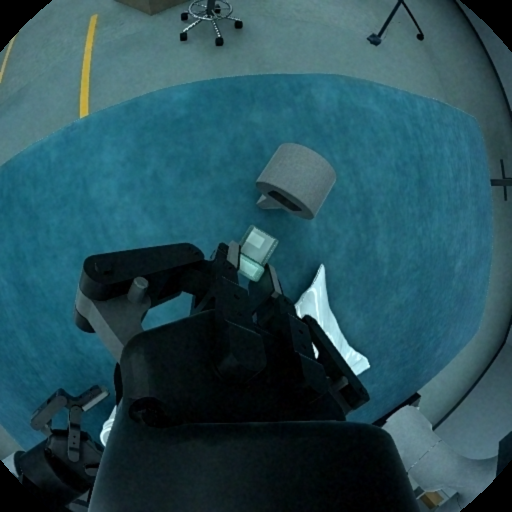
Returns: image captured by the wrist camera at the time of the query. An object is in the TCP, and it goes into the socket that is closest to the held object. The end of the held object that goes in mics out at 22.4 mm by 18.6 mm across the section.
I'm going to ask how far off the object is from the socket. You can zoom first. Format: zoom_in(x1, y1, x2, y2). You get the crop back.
zoom_in(210, 160, 350, 300)
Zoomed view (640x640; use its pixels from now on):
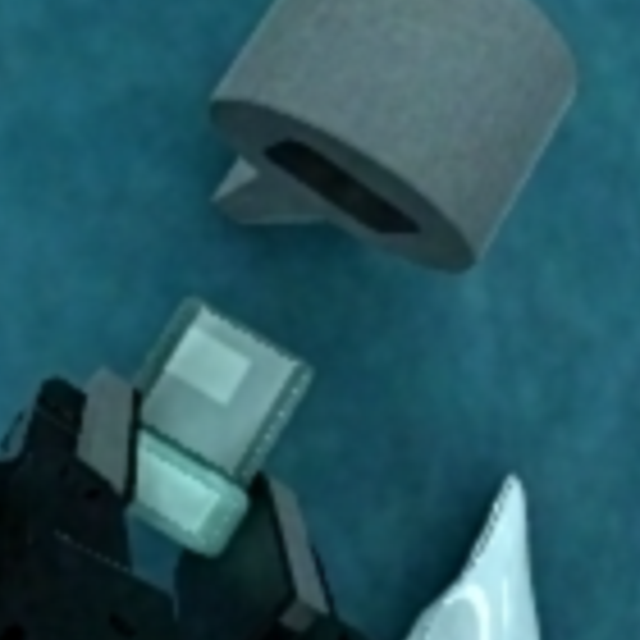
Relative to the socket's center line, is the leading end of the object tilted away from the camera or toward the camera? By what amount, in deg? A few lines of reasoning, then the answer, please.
If it were straight, the object would be seen about 85° from end-on
It's seen about 81° from end-on
Its rear end leans 85 - 81 = 4° toward the camera, so its leading end points away from the camera
Final answer: 4 deg away
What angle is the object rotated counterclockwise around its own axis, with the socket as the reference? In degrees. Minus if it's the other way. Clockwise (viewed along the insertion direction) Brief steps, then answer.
Across its leading end, its midline runs from (187, 300) to (311, 374)
Matched to the socket, that would run from (189, 298) to (307, 375)
So it's rolled about 15° counterclockwise
Final answer: 15
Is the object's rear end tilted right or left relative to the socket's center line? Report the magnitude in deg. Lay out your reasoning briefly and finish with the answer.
Leading end at (249, 337)
30 mm back along its center line: (149, 504)
If it were straight, that would be at (148, 503)
The difference has a component of 1.3 px right
At about 6.51 px/mm, that's 1.3 / 6.51 = 0.2 mm
Its rear end leans asin(0.2 / 30) = 0° that way
Final answer: 0 deg
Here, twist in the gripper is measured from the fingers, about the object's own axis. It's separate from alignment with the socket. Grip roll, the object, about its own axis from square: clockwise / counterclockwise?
Counterclockwise
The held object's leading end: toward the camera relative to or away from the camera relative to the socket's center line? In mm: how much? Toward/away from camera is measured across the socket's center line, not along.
Can't tell exactly from this view: probably between 13.0 mm toward and 0.0 mm. I'd look again from closer, or from another side.
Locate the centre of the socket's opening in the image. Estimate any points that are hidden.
(339, 189)
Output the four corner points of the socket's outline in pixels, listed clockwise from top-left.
(256, 152), (294, 136), (429, 231), (377, 235)
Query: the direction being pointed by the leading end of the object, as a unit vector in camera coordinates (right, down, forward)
[0.51, -0.86, 0.05]
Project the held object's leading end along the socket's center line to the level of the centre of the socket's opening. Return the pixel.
(342, 186)
